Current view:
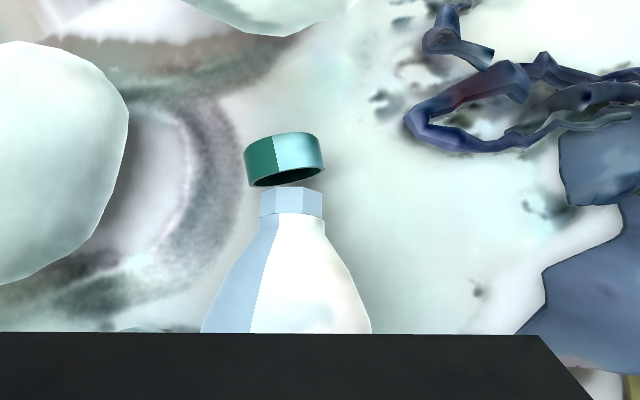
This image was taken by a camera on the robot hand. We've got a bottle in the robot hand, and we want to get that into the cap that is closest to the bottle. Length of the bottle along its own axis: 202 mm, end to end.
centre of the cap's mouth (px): (287, 177)
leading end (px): (292, 197)
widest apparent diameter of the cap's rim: 69 px
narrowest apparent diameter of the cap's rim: 12 px
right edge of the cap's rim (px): (321, 170)
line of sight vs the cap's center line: 80°
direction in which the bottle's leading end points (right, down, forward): [0.00, -0.95, 0.32]
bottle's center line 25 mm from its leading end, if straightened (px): (304, 251)
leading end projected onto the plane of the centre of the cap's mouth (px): (288, 179)

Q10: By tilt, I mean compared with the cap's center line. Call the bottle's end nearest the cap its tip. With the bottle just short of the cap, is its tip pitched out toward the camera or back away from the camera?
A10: Back away from the camera

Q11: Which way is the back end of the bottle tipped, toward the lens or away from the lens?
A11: Toward the lens

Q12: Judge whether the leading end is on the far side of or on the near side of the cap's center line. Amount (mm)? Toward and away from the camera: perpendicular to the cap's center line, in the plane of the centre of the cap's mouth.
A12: Hard to tell from this view: probably between 0.0 mm and 11.0 mm to the far side. A closer look or another angle would help.

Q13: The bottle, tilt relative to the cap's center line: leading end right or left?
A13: right

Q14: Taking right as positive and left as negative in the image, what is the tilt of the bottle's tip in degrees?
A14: 14°

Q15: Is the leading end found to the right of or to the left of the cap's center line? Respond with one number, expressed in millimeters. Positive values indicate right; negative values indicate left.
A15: 0.1

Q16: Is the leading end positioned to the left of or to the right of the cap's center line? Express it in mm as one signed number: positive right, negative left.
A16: 0.1
